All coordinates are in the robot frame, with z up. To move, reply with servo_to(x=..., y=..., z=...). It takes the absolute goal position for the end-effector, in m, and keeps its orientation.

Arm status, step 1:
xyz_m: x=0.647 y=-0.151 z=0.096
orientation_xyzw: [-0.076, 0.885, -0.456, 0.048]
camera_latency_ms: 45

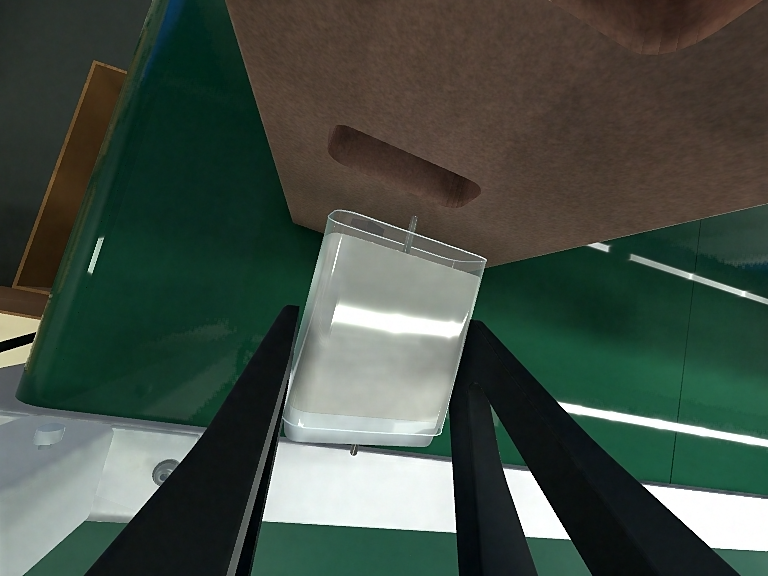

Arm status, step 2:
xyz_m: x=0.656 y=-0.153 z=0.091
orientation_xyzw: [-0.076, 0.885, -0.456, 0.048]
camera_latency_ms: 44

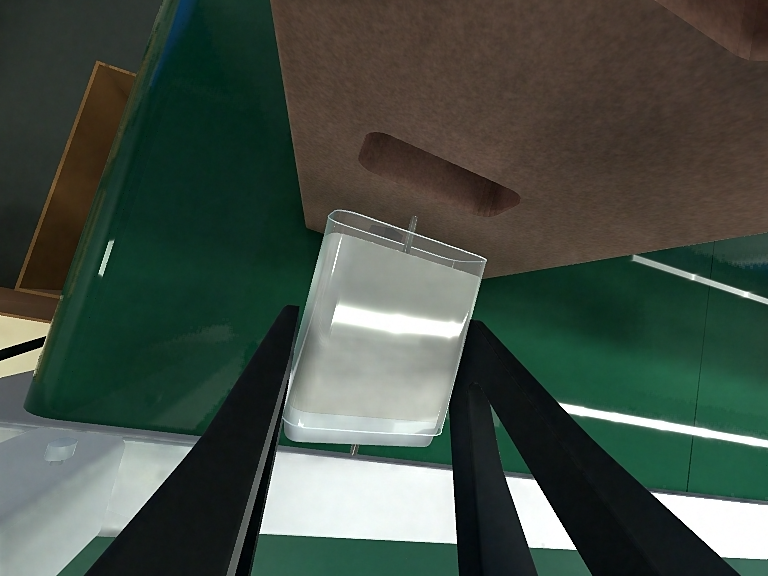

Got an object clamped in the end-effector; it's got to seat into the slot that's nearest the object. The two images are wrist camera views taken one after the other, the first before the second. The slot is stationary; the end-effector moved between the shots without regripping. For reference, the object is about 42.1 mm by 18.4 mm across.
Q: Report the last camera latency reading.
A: 44 ms
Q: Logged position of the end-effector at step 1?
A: x=0.647 y=-0.151 z=0.096
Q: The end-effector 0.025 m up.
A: servo_to(x=0.656, y=-0.153, z=0.116)
